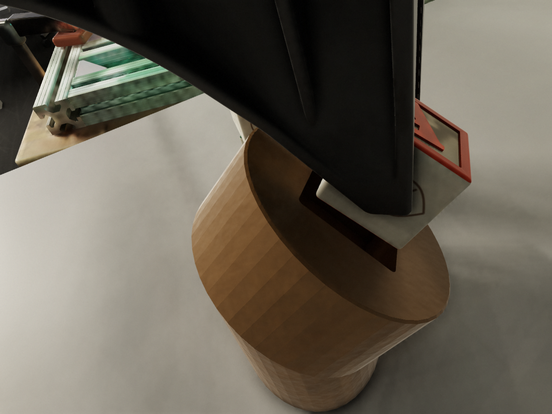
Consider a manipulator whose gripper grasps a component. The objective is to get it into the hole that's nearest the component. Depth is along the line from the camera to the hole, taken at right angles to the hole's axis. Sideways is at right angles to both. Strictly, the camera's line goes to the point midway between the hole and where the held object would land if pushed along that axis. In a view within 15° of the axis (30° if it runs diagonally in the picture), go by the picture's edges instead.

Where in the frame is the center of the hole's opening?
(354, 207)
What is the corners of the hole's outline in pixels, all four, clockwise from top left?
(320, 151), (400, 212), (396, 274), (297, 200)
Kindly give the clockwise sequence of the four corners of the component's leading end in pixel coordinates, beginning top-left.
(334, 150), (407, 197), (399, 253), (313, 197)
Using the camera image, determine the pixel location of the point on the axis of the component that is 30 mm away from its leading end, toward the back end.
(427, 126)
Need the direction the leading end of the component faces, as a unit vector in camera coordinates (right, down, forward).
[-0.45, 0.63, 0.63]
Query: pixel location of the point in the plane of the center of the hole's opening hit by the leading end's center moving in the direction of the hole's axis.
(354, 207)
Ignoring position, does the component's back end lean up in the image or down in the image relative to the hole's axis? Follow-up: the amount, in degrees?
up, 3.0 degrees
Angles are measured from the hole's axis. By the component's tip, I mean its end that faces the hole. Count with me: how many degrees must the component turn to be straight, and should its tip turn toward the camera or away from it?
6.1 degrees, toward the camera.
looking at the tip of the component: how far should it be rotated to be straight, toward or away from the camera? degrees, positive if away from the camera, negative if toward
-6.1°
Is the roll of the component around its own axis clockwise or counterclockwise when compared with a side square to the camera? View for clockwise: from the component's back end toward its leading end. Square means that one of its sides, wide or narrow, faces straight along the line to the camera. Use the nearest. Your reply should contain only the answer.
counterclockwise
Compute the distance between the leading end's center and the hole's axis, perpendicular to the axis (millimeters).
0 mm
